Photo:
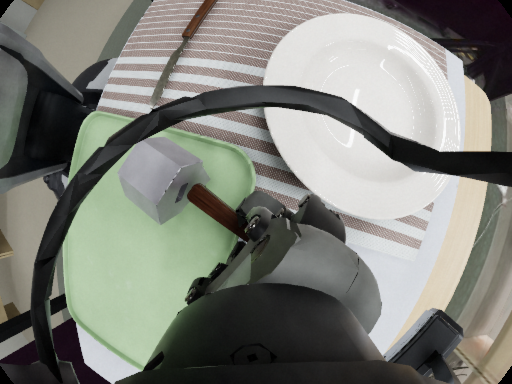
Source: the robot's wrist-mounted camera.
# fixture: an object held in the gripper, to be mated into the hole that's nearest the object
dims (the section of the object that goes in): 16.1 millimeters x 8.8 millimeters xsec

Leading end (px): (191, 189)
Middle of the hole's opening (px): (181, 193)
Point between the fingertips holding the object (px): (257, 239)
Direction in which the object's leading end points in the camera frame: [-0.79, -0.61, -0.12]
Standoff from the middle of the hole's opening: 3 mm
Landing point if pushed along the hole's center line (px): (188, 186)

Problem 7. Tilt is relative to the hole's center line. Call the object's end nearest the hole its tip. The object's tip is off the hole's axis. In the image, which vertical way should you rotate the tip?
Down

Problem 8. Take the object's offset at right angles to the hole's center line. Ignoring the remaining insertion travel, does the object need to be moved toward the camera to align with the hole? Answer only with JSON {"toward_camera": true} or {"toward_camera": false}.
{"toward_camera": true}

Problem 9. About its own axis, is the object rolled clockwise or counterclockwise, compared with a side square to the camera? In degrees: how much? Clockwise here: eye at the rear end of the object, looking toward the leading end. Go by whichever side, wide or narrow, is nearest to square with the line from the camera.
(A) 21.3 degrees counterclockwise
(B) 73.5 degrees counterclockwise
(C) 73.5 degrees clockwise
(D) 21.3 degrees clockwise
A

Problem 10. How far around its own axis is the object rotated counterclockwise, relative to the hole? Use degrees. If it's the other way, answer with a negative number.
-9.4

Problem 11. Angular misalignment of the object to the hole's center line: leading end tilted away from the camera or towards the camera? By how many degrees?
Towards, 12.5 degrees

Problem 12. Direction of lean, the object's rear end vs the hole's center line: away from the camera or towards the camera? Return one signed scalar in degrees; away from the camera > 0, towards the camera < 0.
12.5
